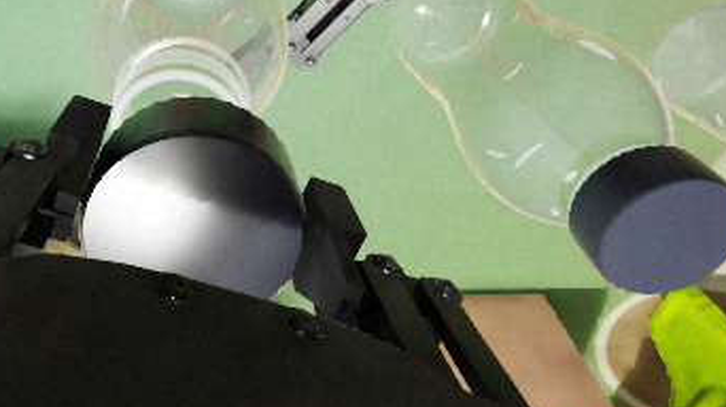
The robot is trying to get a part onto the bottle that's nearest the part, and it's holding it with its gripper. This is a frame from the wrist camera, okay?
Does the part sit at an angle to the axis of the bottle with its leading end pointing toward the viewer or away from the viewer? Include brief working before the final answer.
If it were straight, the part would be seen about 32° from end-on
It's seen about 27° from end-on
Its rear end leans 32 - 27 = 5° toward the viewer, so its leading end points away from the viewer
=> away
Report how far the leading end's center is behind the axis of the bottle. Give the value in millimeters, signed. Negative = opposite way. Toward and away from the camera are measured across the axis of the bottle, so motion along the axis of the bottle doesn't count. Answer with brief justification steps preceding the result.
Leading end at (195, 192), bottle at (178, 136)
Gap along the axis ≈ 31.5 mm
Pushed straight on, it lands at (198, 122)
Its miss has a component of 15.3 px toward the viewer
Scale that way ≈ 3.71 px/mm
Offset = 15.3 / 3.71 = 4.1 mm
=> -4.1
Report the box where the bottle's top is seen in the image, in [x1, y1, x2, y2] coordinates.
[109, 72, 247, 194]
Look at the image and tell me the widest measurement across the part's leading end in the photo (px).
203
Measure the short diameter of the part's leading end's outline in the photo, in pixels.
181
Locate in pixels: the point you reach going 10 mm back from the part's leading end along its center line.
(194, 216)
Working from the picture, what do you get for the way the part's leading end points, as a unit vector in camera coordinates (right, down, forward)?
[-0.06, -0.42, 0.91]
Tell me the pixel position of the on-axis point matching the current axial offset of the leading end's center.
(171, 208)
